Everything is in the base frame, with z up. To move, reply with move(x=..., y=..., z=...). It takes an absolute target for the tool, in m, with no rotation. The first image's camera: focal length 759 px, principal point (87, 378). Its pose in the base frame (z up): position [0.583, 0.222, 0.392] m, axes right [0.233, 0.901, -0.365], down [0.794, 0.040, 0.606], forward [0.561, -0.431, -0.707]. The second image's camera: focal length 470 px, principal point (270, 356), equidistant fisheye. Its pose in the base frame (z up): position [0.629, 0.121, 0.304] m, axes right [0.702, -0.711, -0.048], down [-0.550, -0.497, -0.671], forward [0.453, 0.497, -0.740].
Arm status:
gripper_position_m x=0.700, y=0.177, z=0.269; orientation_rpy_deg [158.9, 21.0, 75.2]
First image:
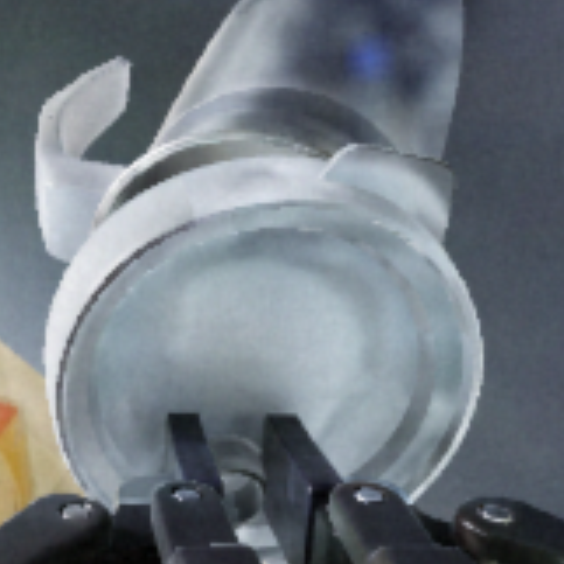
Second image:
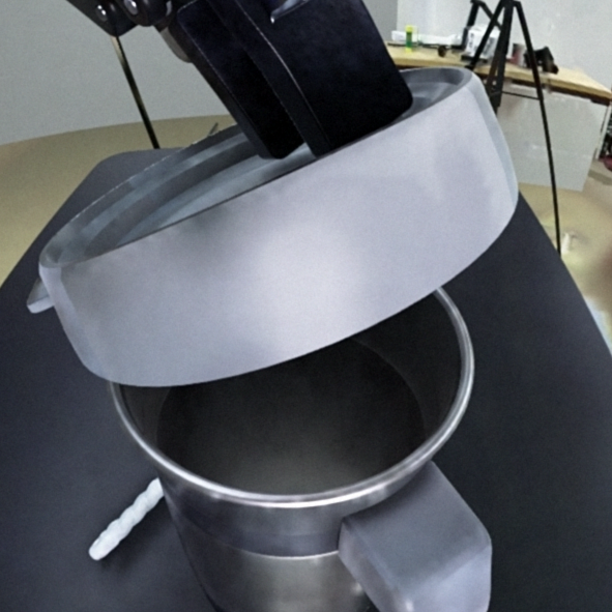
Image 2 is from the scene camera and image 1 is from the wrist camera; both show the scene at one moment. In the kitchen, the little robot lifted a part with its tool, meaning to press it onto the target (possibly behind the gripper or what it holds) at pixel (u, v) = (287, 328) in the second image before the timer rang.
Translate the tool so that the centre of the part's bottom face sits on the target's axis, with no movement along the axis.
move(x=0.695, y=0.171, z=0.269)

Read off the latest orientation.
[158.9, 21.0, 75.2]
